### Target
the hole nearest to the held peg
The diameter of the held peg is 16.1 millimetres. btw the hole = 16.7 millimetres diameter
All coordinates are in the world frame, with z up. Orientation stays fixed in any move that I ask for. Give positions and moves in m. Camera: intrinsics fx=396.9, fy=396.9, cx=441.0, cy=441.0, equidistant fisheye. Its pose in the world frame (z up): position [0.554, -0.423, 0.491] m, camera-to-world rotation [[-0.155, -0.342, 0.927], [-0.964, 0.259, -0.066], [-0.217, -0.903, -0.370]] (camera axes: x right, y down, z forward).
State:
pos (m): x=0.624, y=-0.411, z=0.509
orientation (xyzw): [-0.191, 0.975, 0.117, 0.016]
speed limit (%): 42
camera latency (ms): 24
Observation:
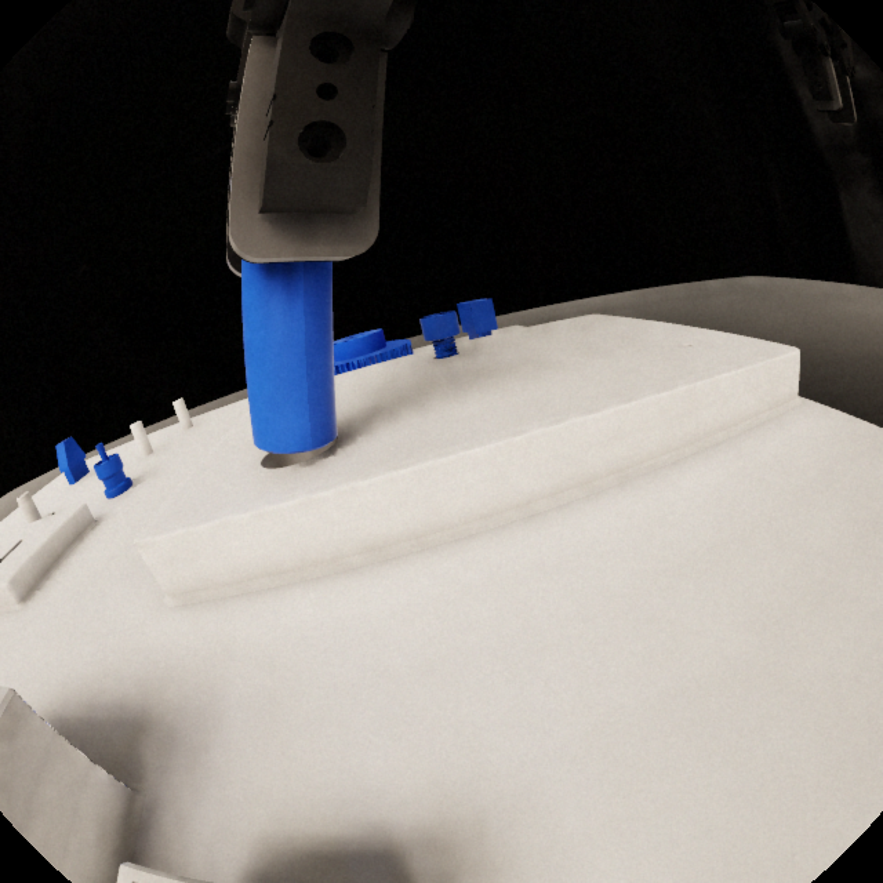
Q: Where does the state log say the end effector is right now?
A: x=0.624, y=-0.411, z=0.509
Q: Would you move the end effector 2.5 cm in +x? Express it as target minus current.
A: x=0.025, y=0.000, z=0.000
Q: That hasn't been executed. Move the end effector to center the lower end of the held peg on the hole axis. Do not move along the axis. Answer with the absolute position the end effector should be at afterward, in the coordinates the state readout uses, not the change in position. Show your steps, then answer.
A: Now at x=0.624, y=-0.411, z=0.509
Move by x=0.005, y=0.002, z=0.000
x: 0.624 + 0.005 = 0.629
y: -0.411 + 0.002 = -0.409
z: 0.509 + 0.000 = 0.509
Final answer: x=0.629, y=-0.409, z=0.509
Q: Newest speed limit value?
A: 42%
